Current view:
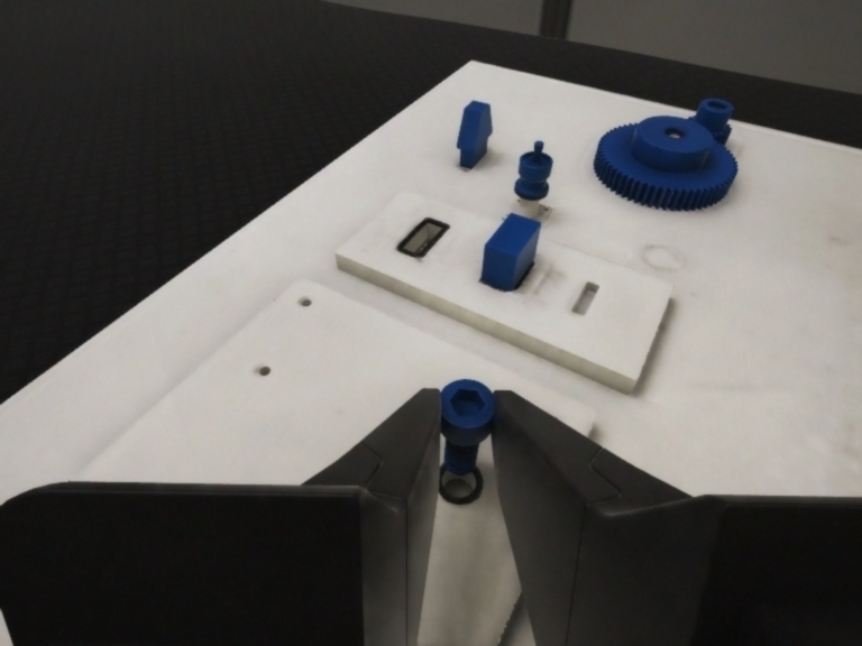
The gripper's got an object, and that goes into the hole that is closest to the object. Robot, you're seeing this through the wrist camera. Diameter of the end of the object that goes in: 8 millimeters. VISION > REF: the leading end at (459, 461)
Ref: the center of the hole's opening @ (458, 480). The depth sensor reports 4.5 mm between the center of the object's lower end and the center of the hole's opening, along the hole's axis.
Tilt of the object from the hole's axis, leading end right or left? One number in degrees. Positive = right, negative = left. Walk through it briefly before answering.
Leading end at (459, 461)
20 mm back along its center line: (464, 421)
If it were straight, that would be at (463, 421)
The difference has a component of 1.2 px right
At about 4.46 px/mm, that's 1.2 / 4.46 = 0.3 mm
Its rear end leans asin(0.3 / 20) = 1° that way, so its leading end points left
Final answer: -1
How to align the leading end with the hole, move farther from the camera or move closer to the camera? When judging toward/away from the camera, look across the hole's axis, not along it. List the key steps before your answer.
Leading end at (459, 461), hole at (458, 480)
Gap along the axis ≈ 4.5 mm
Pushed straight in, it lands at (459, 469)
Its miss has a component of 11.3 px farther from the camera
Scale that way ≈ 3.65 px/mm
Offset = 11.3 / 3.65 = 3.1 mm
Final answer: closer
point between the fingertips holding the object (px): (459, 412)
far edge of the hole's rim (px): (460, 464)
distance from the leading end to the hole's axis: 3.1 mm
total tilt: 1 deg
